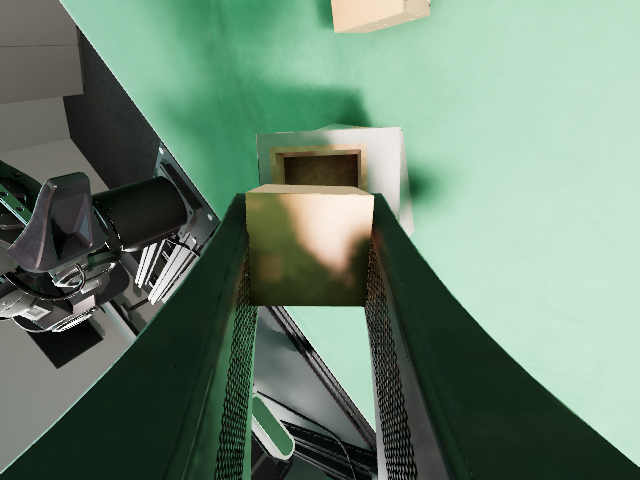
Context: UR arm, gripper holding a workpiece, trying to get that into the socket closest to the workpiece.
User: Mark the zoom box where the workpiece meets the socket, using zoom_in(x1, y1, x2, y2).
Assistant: zoom_in(190, 80, 450, 340)
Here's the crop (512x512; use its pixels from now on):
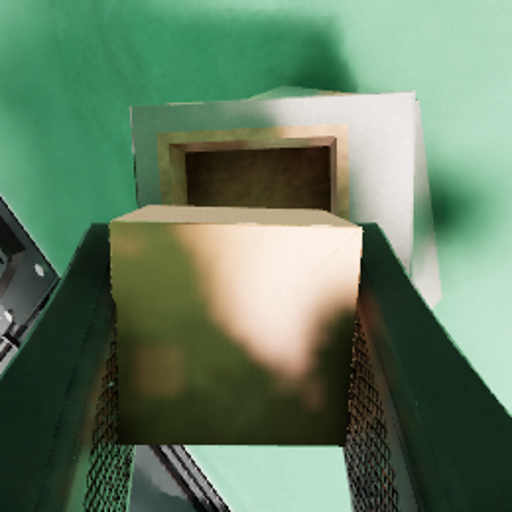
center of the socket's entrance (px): (254, 222)
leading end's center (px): (234, 291)
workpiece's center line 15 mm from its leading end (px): (234, 312)
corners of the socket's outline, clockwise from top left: (168, 143), (336, 135), (338, 298), (178, 303)

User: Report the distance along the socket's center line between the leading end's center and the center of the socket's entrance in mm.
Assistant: Unclear when looking along the axis: probably 12 to 24 mm. A look from the side would help.

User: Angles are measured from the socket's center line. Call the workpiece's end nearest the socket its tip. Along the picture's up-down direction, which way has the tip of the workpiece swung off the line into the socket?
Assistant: Upward

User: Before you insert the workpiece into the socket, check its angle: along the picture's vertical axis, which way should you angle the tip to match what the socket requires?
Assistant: Down

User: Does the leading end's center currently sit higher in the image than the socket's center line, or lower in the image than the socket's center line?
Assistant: lower

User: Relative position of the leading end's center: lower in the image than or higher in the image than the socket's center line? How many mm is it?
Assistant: lower, 12 mm

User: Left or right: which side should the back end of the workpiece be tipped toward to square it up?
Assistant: Left

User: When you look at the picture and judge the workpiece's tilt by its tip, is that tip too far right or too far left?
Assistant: The tip is too far left.

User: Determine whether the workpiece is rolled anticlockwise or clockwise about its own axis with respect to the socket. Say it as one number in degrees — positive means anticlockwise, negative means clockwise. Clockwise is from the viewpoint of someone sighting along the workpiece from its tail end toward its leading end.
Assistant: -4

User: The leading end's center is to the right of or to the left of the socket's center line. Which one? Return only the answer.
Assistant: left

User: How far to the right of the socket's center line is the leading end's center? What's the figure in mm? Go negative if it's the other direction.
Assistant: -3
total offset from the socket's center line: 12 mm
